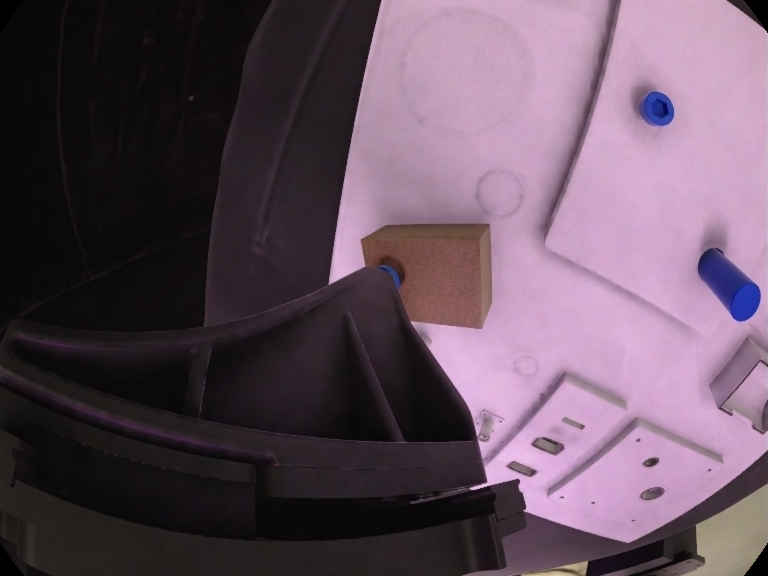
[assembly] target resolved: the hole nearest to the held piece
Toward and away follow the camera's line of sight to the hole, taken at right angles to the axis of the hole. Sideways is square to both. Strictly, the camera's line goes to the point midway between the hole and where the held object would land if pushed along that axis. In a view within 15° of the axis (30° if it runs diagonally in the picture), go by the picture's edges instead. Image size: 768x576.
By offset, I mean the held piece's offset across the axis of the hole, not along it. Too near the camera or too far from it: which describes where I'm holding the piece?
Too near the camera.
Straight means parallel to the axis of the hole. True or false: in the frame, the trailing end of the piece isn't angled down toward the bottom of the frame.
True
